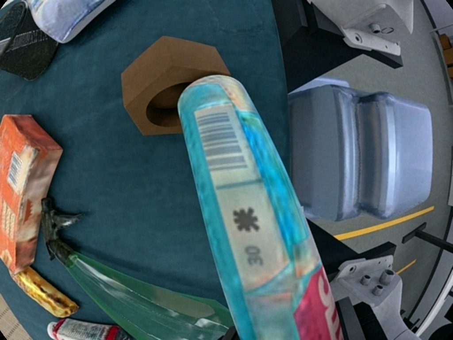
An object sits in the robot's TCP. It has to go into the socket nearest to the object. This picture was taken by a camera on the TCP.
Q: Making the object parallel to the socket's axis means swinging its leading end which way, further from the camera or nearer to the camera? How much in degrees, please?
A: Nearer, 13°
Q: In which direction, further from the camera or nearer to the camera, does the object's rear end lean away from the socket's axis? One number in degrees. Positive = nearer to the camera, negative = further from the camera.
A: 13
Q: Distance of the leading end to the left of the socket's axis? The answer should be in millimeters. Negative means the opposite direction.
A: -21
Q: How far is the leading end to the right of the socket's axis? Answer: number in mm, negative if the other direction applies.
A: 21
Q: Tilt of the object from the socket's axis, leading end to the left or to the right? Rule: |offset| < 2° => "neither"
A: Right
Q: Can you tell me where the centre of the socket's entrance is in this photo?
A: [181, 107]
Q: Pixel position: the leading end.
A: [212, 101]
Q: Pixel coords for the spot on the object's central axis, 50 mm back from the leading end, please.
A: [234, 163]
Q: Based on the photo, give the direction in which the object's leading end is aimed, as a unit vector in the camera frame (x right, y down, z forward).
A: [-0.27, -0.85, 0.45]
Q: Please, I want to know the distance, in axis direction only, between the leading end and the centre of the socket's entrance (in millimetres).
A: 6 mm
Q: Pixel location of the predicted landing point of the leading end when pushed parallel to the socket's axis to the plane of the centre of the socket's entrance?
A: [209, 94]
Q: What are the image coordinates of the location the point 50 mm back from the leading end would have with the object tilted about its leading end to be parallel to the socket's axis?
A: [240, 168]
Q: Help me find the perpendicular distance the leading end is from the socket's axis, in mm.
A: 21 mm
